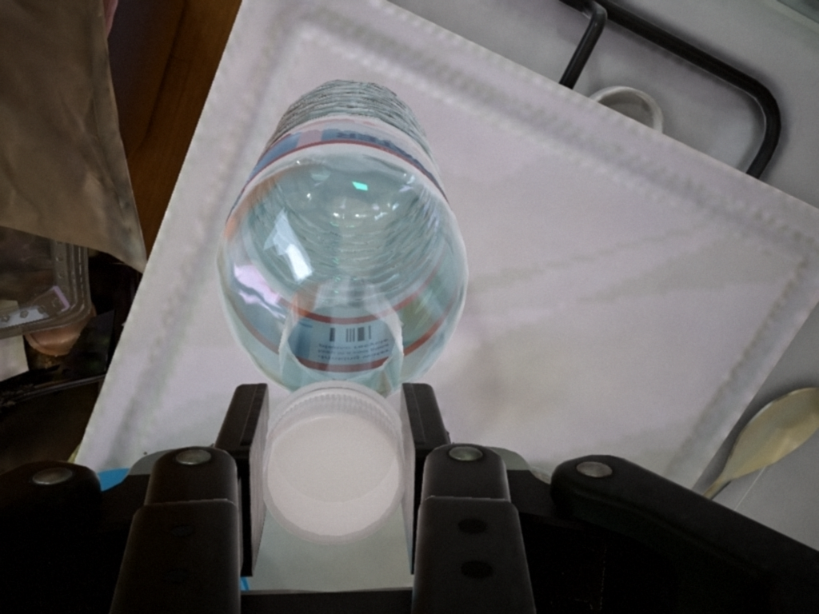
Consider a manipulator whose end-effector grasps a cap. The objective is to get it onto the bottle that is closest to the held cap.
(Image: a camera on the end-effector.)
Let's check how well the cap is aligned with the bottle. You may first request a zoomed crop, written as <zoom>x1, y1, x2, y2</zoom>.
<zoom>190, 194, 610, 614</zoom>
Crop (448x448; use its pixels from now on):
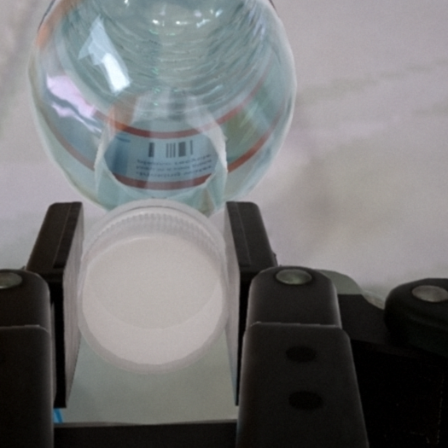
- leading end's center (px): (154, 270)
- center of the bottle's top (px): (160, 180)
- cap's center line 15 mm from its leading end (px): (152, 306)
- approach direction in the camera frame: [-0.06, -0.37, 0.93]
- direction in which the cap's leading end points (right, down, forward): [-0.07, -0.25, 0.97]
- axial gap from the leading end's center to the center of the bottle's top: 5.1 mm
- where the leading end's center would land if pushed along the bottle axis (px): (154, 256)

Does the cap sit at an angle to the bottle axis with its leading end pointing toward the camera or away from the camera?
away

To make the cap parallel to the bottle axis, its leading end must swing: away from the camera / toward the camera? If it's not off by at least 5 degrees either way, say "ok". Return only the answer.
toward

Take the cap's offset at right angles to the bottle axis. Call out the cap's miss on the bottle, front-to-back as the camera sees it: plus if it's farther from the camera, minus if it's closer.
+16.1 mm

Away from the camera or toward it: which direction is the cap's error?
Away from the camera.

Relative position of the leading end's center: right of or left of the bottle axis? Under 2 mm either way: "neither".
neither

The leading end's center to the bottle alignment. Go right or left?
right
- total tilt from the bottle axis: 7.5 degrees
